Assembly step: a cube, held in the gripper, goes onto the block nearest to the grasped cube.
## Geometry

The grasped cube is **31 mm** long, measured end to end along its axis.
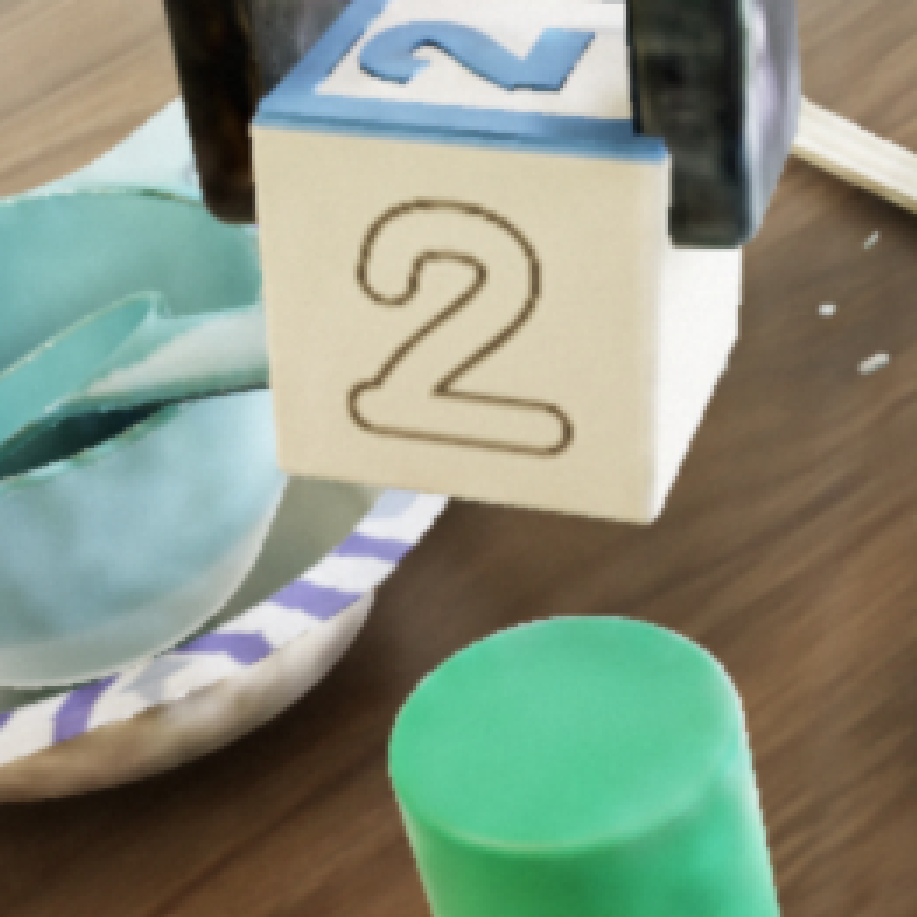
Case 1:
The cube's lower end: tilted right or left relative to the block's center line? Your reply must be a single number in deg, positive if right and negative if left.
-10
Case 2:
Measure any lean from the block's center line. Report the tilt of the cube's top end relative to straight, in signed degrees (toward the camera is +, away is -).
-3°
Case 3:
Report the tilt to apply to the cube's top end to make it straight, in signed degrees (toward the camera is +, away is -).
+3°
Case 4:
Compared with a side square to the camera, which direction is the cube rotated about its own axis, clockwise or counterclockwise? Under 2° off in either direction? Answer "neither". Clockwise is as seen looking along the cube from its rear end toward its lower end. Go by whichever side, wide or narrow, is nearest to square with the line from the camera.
Clockwise
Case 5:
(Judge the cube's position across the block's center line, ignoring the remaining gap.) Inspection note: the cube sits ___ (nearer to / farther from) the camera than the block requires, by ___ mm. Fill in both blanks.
Farther from, 17 mm
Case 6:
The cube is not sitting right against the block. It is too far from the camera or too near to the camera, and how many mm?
Too far from the camera, by 17 mm.
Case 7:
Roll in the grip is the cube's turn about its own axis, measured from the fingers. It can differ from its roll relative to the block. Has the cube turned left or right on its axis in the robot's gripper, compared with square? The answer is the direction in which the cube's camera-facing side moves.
Right
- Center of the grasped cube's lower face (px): (514, 404)
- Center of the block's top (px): (560, 722)
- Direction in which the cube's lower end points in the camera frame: [0.07, 0.82, 0.57]
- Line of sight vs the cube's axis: 59°
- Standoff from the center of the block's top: 20 mm
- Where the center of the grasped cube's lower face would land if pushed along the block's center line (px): (555, 589)
